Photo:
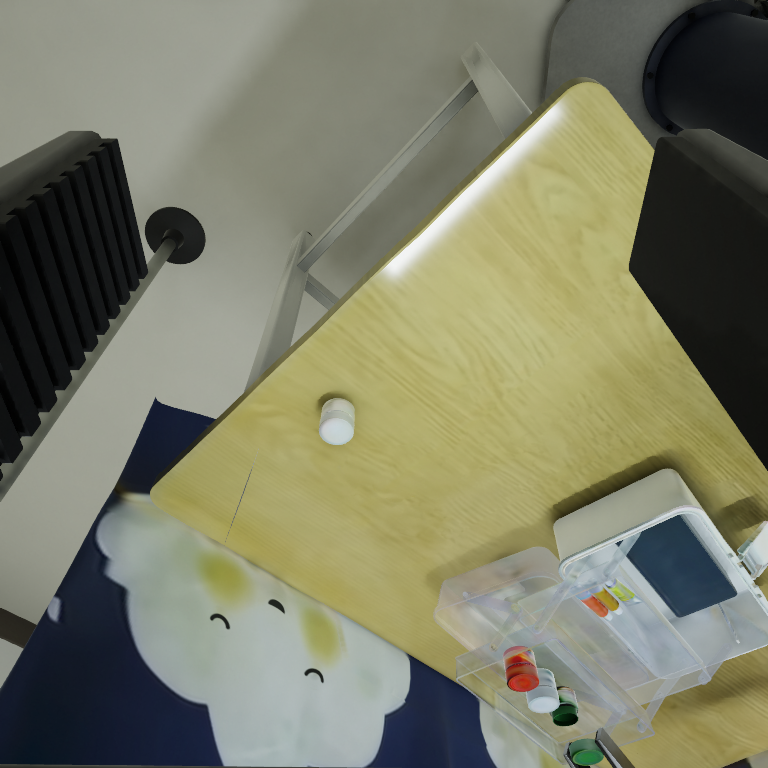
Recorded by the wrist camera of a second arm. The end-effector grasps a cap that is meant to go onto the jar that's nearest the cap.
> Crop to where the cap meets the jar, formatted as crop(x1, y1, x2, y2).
crop(540, 668, 640, 768)
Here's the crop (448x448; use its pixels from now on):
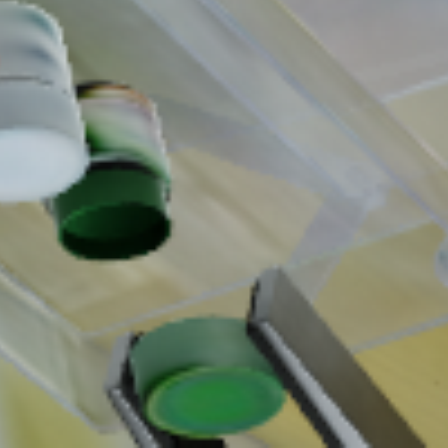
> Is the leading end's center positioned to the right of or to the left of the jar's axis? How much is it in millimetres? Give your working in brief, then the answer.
Leading end at (202, 352), jar at (114, 232)
Gap along the axis ≈ 29.4 mm
Pushed straight on, it lands at (172, 228)
Its miss has a component of 57.8 px to the right
Scale that way ≈ 4.15 px/mm
Offset = 57.8 / 4.15 = 13.9 mm
=> 13.9 mm right
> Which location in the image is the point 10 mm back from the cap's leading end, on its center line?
(212, 395)
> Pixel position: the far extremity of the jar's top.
(121, 261)
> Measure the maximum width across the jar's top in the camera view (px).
116
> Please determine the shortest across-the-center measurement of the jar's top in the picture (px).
59
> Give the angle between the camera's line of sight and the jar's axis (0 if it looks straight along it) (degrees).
63
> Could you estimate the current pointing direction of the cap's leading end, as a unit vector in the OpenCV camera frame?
[0.02, -0.56, 0.83]
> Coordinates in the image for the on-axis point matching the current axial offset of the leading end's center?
(141, 355)
